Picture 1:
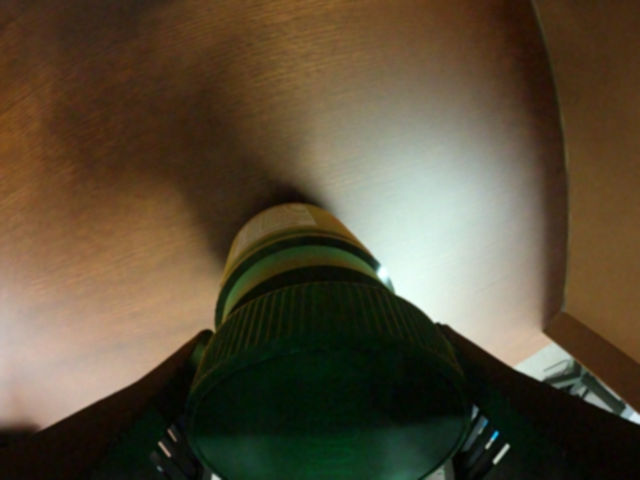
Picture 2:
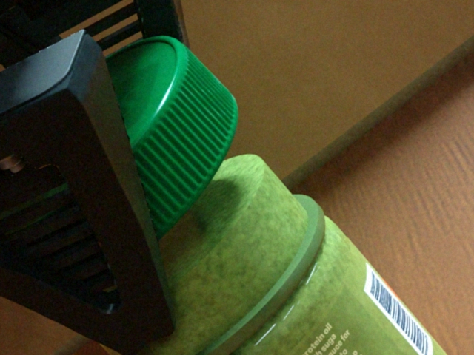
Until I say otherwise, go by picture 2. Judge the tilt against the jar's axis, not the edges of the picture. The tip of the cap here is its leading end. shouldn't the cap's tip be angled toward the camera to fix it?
yes
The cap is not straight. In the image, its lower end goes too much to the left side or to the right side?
right
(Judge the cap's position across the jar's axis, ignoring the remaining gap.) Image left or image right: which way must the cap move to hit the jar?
Image left
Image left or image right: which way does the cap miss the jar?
Image right
